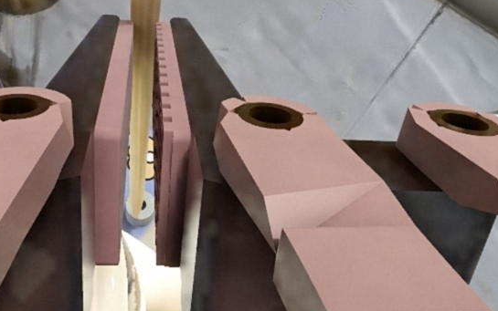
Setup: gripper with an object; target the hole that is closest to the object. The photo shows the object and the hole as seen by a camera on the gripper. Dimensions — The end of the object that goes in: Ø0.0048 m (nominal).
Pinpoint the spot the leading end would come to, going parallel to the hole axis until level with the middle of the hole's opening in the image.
x=135, y=218

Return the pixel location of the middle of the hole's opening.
x=140, y=204

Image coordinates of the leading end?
x=135, y=215

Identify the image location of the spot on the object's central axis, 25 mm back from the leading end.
x=136, y=197

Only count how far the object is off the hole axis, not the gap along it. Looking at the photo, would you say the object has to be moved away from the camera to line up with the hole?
Yes

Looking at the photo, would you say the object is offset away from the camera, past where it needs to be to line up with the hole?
No

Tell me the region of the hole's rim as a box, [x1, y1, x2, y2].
[134, 199, 146, 210]

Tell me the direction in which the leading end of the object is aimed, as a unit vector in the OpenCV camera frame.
[-0.07, 0.47, 0.88]

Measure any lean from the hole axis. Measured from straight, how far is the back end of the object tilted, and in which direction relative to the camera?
2.3°, away from the camera

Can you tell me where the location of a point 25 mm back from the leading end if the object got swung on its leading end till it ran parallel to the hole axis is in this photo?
x=136, y=200

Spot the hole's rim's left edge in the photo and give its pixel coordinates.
x=134, y=204

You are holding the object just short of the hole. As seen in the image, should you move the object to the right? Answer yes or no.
Yes

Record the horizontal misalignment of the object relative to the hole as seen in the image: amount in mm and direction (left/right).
2 mm left
